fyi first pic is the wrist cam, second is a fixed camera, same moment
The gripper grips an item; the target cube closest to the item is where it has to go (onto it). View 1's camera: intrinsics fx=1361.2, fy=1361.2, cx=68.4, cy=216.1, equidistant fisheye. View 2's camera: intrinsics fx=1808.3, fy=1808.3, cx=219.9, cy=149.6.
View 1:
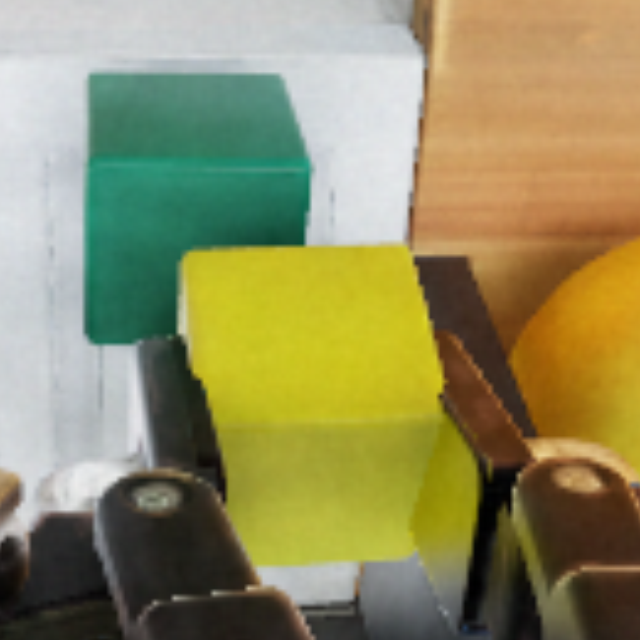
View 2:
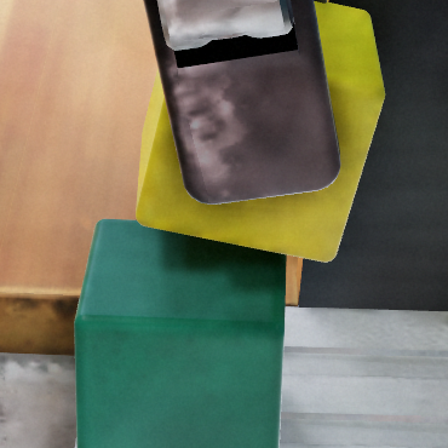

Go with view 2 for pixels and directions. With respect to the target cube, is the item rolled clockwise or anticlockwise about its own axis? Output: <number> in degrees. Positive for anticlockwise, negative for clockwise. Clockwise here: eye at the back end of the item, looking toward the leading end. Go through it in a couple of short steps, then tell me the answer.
Across its leading end, its midline runs from (136, 179) to (329, 218)
Matched to the target cube, that would run from (136, 178) to (329, 220)
So it's rolled about 2° anticlockwise
Answer: +2
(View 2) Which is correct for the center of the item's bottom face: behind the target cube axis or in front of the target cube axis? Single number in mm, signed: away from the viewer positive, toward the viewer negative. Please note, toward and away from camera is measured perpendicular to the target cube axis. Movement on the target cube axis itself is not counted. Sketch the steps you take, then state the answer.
View 2: leading end at (233, 199), target cube at (186, 267)
View 1: leading end at (287, 322), target cube at (197, 262)
Let g be the gap along the axis, d the offset away from view 2's camera, and s the offset to the right in view 2
s ≈ 6.5 mm
In view 2 it looks 10.4 mm out along the axis: 0.85 g + 0.52 d - 0.01 s = 10.4
In view 1 it looks 10.9 mm across the axis (right is positive): 0.99 d - 0.14 s = 10.9
Solving: g = 5.0 mm, d = 11.9 mm
Answer: +11.9
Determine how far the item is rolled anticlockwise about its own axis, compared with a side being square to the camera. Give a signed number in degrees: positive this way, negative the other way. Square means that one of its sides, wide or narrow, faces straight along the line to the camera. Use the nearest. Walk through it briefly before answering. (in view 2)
Across its leading end, its midline runs from (136, 179) to (329, 218)
Square to the camera, that would run from (137, 174) to (329, 224)
So it's rolled about 7° anticlockwise
Answer: +7
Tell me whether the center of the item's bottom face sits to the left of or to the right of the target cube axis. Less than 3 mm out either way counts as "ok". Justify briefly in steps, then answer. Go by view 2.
Leading end at (233, 199), target cube at (186, 267)
Gap along the axis ≈ 5.0 mm
Pushed straight on, it lands at (231, 228)
Its miss has a component of 43.7 px to the right
Scale that way ≈ 6.7 px/mm
Offset = 43.7 / 6.7 = 6.5 mm
Answer: Right
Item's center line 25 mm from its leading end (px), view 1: (312, 473)
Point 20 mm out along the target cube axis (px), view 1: (208, 354)
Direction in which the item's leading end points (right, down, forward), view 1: [-0.01, -0.67, 0.75]
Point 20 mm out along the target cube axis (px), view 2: (191, 146)
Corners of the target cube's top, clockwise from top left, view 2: (97, 211), (287, 222), (284, 328), (74, 316)
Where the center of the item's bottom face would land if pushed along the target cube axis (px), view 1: (283, 301)
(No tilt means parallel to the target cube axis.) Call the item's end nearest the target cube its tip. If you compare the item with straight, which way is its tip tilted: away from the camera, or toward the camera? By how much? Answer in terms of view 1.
Toward the camera, 10 degrees
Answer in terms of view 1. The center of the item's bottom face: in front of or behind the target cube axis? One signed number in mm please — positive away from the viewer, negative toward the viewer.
+8.7
